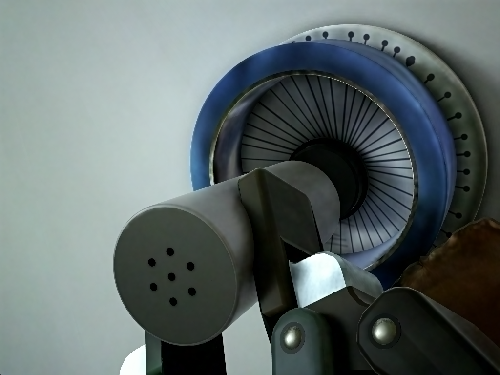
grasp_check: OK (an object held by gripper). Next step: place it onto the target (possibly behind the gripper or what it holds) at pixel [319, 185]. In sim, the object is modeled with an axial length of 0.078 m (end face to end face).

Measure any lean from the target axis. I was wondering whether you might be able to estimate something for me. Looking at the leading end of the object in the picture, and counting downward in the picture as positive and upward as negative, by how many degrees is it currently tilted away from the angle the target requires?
+7°

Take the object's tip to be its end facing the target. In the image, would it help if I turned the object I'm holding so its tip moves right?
Yes
